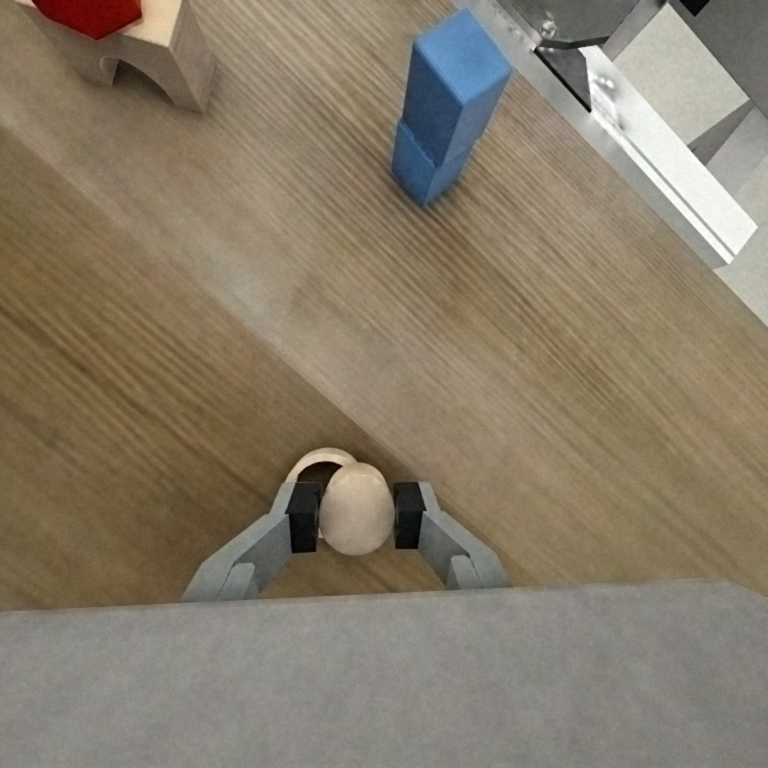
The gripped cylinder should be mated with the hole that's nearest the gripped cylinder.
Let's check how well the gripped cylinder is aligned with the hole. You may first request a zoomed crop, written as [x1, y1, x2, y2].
[210, 370, 460, 620]
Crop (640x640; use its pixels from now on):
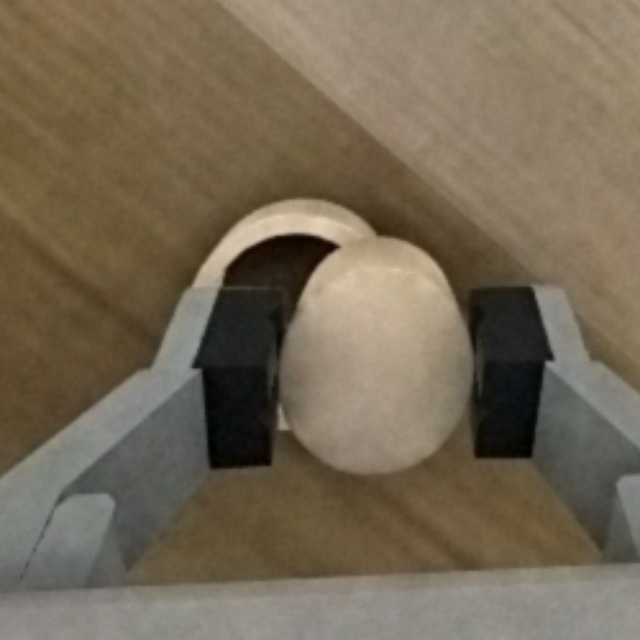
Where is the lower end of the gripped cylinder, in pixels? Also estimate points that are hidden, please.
[377, 315]
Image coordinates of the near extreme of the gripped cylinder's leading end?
[388, 236]
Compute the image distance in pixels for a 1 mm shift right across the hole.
5.3
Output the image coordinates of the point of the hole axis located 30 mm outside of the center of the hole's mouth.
[267, 403]
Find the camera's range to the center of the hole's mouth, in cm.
14.0 cm
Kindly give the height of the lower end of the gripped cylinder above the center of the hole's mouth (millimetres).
2.3 mm
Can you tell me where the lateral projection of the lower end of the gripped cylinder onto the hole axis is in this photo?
[290, 326]
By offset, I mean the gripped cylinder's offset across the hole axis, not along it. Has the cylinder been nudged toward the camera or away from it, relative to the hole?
Toward it
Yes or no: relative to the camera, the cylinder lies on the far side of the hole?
No
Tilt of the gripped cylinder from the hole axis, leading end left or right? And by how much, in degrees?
right, 1 degree
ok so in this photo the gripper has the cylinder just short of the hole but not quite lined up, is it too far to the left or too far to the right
too far to the right
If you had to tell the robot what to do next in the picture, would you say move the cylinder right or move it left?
I'd say move it left.
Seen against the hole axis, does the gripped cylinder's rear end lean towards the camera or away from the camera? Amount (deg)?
towards, 6 degrees
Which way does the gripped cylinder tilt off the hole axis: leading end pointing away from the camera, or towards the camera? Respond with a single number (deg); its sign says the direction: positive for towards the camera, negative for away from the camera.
-6
